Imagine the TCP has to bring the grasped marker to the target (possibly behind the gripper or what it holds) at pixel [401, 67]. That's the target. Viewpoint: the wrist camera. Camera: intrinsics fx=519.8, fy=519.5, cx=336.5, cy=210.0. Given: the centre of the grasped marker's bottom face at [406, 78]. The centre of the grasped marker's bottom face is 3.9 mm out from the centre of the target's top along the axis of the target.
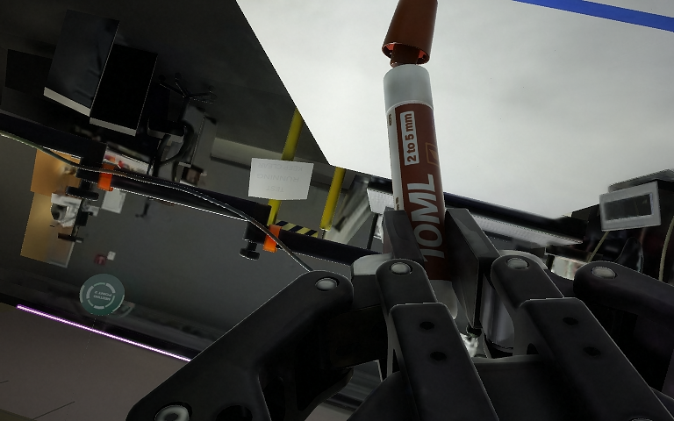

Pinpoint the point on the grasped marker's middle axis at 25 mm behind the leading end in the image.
[411, 135]
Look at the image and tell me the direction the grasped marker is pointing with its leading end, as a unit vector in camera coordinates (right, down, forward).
[-0.04, -0.93, 0.37]
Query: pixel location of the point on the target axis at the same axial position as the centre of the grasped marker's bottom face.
[399, 77]
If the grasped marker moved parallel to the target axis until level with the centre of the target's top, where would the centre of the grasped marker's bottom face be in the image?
[408, 68]
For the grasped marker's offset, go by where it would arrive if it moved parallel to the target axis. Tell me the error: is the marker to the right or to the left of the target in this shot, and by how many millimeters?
To the right, 2.5 millimeters
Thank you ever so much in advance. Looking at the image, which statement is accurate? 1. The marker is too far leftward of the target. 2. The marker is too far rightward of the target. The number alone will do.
2
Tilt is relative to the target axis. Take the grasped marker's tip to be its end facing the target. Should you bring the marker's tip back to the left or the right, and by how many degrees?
The right, 16.6°
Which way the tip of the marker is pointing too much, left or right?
It points too much to the left.
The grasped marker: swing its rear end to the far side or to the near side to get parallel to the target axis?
far side
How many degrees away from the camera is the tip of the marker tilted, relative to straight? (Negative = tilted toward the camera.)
17.0°
